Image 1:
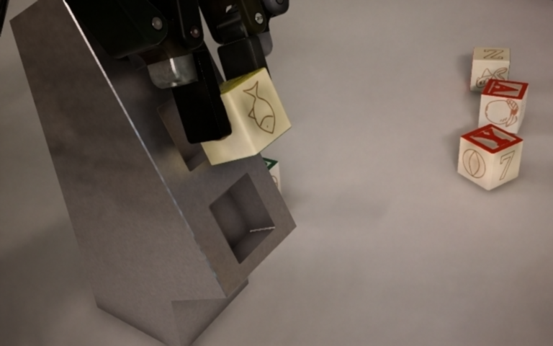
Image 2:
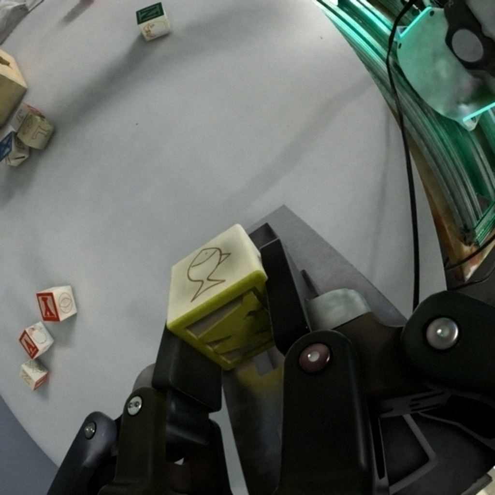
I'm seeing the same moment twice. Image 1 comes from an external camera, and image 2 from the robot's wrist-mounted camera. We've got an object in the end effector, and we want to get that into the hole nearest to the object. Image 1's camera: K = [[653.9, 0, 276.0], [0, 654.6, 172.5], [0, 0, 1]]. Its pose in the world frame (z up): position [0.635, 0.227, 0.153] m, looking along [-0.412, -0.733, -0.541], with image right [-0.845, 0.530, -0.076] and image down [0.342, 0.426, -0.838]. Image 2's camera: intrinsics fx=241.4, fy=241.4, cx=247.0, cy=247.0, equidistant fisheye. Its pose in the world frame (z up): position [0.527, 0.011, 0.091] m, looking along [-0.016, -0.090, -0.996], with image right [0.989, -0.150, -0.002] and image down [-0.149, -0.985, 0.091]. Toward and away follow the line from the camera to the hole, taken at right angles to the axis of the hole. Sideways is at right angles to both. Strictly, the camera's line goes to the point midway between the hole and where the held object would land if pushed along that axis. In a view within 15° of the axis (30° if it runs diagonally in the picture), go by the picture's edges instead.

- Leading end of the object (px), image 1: [216, 123]
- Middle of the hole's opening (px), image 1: [195, 125]
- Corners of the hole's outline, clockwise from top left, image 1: [155, 107], [200, 80], [231, 141], [189, 172]
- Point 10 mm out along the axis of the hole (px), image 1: [209, 120]
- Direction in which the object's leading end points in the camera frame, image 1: [-0.72, 0.14, 0.68]
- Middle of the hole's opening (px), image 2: [285, 318]
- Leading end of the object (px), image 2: [254, 321]
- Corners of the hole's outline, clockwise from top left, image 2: [238, 310], [304, 268], [346, 324], [259, 377]
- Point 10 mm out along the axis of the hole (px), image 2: [272, 302]
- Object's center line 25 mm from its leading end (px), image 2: [214, 277]
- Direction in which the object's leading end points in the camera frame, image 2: [0.50, 0.71, 0.50]
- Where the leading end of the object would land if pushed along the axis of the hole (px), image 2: [256, 323]
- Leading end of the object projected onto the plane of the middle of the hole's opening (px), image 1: [213, 124]

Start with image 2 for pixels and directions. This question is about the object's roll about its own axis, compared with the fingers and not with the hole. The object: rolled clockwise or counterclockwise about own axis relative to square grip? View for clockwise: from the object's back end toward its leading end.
Counterclockwise

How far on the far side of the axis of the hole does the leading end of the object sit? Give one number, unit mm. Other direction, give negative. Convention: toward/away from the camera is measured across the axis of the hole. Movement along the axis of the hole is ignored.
+7

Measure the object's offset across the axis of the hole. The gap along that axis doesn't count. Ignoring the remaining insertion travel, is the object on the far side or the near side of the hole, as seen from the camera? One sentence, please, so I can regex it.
It is on the far side.

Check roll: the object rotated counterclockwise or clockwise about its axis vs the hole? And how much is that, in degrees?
Clockwise, 1.1°

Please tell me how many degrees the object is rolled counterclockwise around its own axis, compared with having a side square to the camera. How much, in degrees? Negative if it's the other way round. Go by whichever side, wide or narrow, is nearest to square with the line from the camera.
-17.6

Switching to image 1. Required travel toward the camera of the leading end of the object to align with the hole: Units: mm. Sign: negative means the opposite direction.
+11

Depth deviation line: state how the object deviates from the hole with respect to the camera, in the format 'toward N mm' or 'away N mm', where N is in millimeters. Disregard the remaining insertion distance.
away 11 mm
